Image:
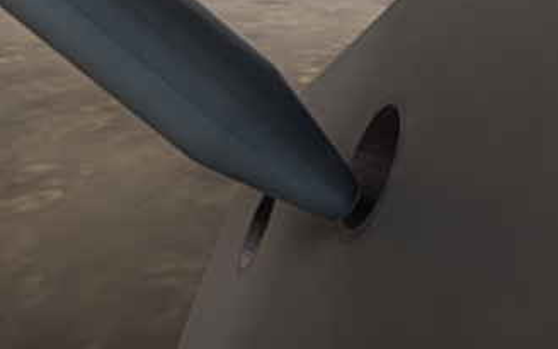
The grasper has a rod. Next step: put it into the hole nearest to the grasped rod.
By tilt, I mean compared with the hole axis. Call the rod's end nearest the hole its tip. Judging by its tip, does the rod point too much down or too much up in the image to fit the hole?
down
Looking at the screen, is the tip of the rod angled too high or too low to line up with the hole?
Too low
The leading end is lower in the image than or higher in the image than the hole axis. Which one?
Lower
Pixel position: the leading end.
[348, 204]
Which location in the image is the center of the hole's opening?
[369, 164]
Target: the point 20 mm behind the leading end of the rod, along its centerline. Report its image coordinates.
[229, 106]
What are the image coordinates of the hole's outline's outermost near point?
[390, 170]
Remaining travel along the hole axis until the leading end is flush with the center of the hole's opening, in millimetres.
1 mm
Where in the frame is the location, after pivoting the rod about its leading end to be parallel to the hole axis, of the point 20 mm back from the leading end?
[203, 147]
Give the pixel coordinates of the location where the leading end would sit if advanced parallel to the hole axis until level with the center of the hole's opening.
[353, 206]
